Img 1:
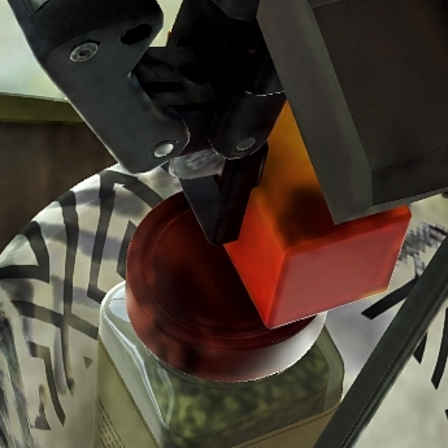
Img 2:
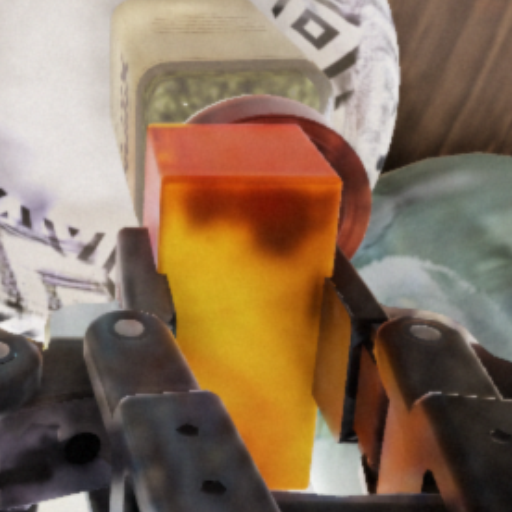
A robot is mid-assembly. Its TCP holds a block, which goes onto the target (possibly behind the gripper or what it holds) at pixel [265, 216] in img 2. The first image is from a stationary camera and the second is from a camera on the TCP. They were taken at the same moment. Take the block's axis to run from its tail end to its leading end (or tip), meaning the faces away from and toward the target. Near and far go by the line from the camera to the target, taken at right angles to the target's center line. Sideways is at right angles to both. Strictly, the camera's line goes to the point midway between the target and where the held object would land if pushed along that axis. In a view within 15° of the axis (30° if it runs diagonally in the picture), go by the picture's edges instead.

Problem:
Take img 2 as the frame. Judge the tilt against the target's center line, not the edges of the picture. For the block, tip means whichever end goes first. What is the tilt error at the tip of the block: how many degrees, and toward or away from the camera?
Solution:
3.9° away from the camera
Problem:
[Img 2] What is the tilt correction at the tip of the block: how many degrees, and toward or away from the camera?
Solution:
3.9° toward the camera
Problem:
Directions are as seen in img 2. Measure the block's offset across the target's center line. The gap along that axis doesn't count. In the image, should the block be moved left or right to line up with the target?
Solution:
Right
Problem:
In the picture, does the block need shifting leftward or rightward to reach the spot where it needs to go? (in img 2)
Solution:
It needs shifting rightward.
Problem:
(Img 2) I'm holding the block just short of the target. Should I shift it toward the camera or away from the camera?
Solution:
I should shift it toward the camera.
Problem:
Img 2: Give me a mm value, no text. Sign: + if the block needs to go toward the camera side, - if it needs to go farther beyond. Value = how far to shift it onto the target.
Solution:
1
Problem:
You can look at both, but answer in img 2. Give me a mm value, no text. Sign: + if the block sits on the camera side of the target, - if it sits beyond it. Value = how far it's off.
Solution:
-1
